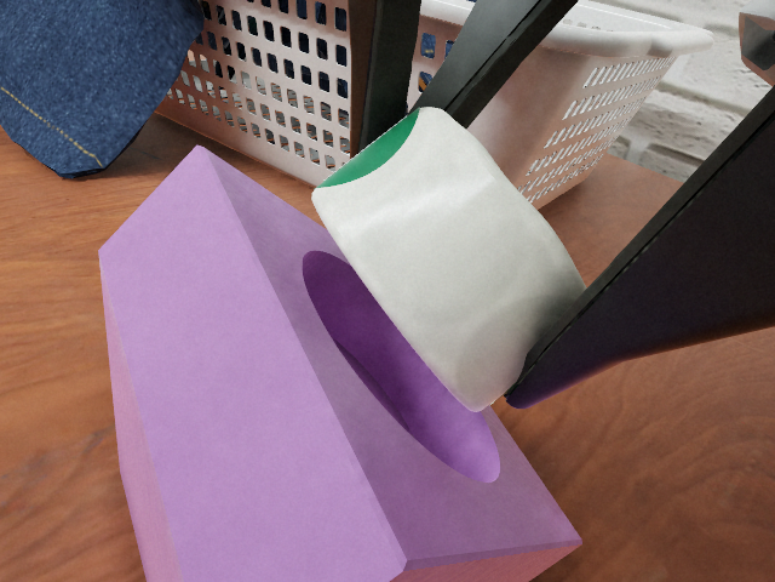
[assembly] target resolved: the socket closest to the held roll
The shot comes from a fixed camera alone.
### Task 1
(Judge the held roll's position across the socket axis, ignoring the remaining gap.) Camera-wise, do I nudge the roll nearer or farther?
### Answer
nearer
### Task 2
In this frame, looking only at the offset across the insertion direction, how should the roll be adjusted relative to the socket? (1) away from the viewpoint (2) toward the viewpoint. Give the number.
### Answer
2
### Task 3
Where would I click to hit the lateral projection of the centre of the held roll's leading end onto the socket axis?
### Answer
x=422, y=343
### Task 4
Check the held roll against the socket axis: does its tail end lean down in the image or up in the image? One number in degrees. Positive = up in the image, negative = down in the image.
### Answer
-4
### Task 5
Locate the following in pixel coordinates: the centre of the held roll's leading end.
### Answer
x=392, y=302
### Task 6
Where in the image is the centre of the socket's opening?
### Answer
x=405, y=357
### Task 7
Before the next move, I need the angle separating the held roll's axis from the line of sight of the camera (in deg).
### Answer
86
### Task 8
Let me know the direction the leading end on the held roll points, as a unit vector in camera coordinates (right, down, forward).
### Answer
[-0.80, 0.60, 0.07]
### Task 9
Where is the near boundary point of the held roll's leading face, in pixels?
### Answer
x=379, y=306
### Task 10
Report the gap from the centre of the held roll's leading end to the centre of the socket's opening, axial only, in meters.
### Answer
0.004
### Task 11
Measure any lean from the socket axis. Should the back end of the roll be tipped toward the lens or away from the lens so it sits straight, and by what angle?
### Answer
Toward the lens, 9°
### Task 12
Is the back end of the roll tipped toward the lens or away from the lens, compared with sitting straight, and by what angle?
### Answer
Away from the lens, 9°
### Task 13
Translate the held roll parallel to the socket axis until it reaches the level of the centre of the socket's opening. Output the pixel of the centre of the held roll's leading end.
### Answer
x=376, y=317
